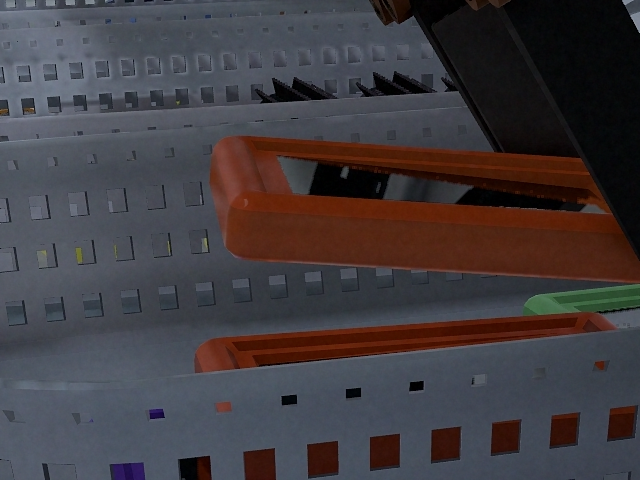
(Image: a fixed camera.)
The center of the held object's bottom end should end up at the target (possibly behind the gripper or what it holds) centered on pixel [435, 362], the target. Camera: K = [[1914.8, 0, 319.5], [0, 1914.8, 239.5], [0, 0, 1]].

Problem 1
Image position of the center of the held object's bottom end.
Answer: (446, 235)
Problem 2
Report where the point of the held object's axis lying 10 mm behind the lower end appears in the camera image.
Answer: (450, 192)
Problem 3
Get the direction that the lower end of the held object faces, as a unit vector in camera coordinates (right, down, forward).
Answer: [-0.09, 0.97, 0.22]
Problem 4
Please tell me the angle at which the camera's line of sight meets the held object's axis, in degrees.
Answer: 78
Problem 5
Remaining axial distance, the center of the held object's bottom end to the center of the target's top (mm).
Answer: 29.7 mm
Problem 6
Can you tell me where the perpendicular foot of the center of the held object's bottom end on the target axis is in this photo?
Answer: (434, 236)
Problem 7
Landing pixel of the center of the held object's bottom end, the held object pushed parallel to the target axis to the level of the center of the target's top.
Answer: (447, 360)
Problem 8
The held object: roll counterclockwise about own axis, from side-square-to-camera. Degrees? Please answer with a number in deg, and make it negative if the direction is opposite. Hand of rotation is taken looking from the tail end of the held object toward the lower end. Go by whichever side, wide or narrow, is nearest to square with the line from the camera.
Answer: +11
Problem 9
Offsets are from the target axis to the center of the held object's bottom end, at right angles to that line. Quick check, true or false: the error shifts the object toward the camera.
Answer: False
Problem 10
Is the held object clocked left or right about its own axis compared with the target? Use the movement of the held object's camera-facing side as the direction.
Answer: Left
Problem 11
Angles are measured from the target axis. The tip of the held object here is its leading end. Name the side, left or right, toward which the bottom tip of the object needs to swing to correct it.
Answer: right
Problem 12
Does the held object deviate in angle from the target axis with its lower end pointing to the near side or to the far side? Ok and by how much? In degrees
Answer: 1 degree to the near side
